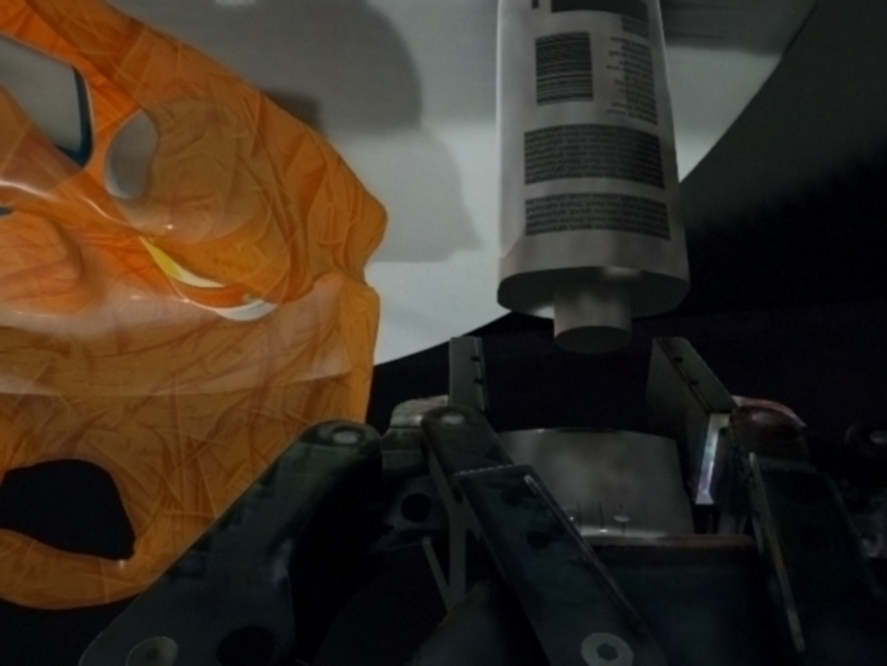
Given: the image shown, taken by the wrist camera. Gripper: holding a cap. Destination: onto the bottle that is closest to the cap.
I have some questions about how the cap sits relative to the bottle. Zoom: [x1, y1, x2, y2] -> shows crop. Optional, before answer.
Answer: [410, 260, 710, 560]
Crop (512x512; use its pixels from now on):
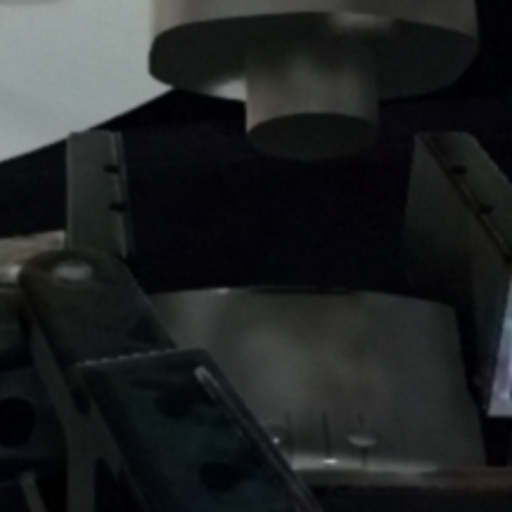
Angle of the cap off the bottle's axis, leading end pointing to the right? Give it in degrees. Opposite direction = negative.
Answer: -2
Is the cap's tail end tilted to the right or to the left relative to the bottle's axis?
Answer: right
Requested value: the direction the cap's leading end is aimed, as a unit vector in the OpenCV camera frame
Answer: [0.02, -0.87, 0.49]
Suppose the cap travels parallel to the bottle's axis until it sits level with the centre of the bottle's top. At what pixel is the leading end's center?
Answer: (270,138)
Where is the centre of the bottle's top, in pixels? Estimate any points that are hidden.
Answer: (312,137)
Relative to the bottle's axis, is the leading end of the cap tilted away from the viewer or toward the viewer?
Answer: away
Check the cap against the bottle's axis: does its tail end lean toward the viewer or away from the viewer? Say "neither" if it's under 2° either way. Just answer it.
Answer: toward
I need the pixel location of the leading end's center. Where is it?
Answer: (277,328)
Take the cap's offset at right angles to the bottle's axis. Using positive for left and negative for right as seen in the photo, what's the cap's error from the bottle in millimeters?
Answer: +5.8 mm
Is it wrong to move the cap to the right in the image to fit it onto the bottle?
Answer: No
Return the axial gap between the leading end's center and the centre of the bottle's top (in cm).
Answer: 2.69 cm
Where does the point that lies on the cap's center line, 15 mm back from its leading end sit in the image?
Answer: (285,442)
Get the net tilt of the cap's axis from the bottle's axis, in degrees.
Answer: 7°
